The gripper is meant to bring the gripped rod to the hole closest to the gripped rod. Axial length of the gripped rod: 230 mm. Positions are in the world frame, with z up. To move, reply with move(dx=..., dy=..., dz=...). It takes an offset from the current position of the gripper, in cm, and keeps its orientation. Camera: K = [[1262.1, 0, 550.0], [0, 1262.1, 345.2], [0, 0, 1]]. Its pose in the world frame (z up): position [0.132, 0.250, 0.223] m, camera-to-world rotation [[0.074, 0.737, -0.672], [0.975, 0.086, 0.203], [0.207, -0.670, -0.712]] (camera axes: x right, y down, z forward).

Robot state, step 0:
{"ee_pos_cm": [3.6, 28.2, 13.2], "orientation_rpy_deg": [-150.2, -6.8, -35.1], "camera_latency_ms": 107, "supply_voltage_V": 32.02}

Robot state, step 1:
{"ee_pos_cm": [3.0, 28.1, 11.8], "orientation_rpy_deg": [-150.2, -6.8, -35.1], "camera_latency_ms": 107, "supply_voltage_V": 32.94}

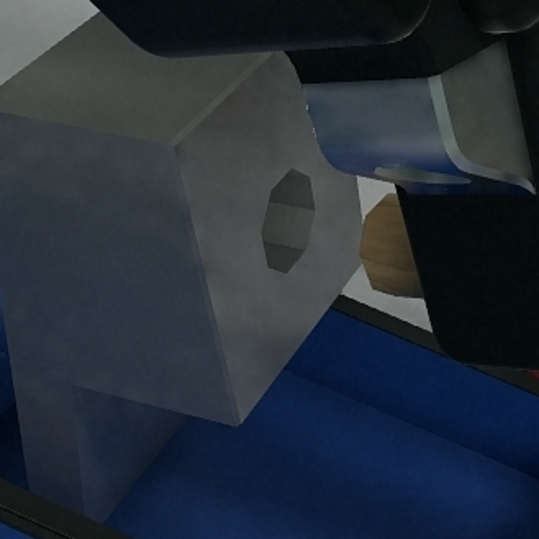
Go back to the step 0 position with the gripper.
move(dx=0.6, dy=0.1, dz=1.4)

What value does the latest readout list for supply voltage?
32.94 V

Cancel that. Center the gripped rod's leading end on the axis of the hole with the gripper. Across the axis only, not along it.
move(dx=-0.2, dy=0.1, dz=-0.2)
